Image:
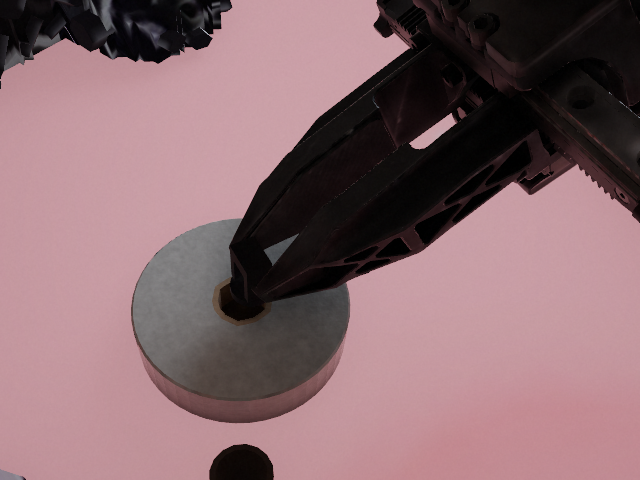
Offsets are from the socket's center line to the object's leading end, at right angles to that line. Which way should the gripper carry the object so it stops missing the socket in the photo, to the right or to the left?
It should carry it to the left.
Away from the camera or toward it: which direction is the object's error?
Toward the camera.
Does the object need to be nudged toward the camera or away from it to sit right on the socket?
Away from it
